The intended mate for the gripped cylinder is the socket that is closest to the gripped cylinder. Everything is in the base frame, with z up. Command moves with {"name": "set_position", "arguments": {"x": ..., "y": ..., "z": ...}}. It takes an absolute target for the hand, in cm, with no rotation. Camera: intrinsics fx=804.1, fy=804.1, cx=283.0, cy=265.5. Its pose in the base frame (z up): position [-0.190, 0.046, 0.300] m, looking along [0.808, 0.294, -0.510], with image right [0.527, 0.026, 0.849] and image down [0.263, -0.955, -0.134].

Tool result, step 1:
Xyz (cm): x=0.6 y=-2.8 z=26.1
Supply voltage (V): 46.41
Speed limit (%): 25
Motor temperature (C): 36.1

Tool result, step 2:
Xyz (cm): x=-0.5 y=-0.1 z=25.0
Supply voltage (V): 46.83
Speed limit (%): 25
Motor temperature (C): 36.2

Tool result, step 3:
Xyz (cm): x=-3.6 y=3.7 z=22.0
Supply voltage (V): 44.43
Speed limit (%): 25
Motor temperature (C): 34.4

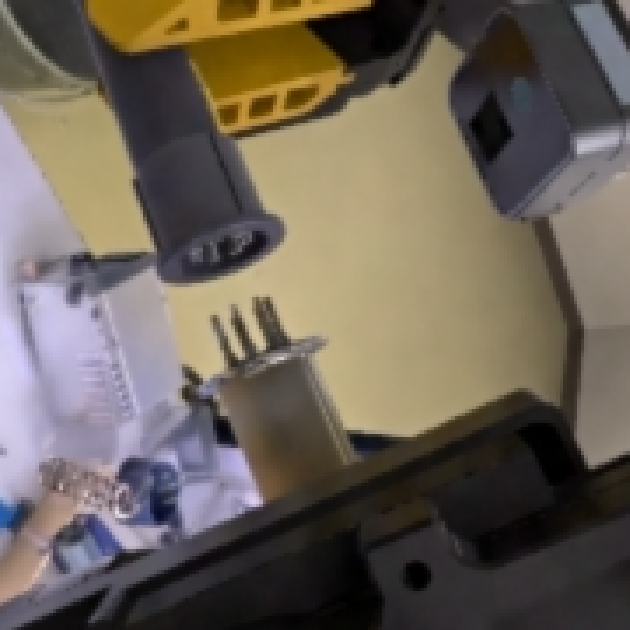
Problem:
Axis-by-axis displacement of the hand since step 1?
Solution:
x=-4.2 y=6.5 z=-4.1
